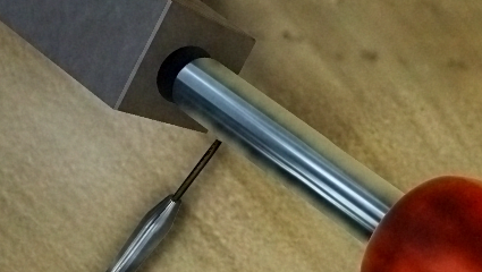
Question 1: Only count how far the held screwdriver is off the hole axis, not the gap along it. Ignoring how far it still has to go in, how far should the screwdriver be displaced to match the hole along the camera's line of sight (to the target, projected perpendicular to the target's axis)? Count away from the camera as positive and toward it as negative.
+2 mm
